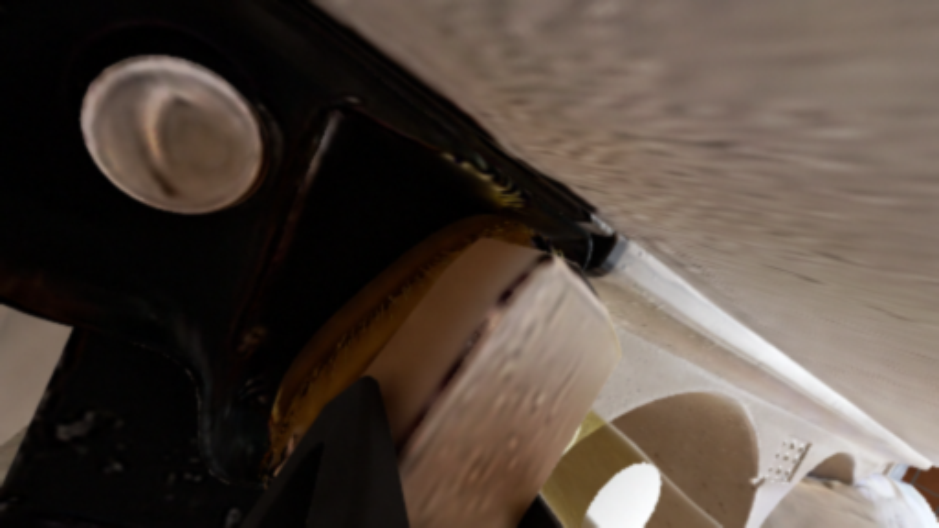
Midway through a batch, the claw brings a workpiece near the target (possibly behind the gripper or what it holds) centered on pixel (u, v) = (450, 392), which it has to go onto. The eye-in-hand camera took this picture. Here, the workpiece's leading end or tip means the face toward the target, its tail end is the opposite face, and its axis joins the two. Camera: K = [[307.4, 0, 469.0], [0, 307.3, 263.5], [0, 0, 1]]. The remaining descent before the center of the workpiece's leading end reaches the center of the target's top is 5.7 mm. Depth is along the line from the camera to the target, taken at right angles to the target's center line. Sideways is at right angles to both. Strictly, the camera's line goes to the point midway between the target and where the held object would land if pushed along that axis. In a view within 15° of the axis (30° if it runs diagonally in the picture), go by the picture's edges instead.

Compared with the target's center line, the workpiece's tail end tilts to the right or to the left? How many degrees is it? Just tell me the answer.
right, 4°

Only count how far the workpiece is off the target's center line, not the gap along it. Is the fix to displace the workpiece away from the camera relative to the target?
Yes

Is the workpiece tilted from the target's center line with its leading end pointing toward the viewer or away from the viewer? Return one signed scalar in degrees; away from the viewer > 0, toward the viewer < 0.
2

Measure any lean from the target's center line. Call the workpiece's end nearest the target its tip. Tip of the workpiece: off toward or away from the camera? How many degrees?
Away, 2°
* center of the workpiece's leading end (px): (445, 384)
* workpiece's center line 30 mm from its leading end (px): (499, 458)
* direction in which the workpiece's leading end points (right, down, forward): [-0.44, -0.17, 0.88]
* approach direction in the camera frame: [-0.39, -0.23, 0.89]
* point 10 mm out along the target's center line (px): (461, 413)
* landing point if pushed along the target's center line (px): (439, 373)
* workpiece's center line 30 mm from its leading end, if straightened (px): (492, 468)
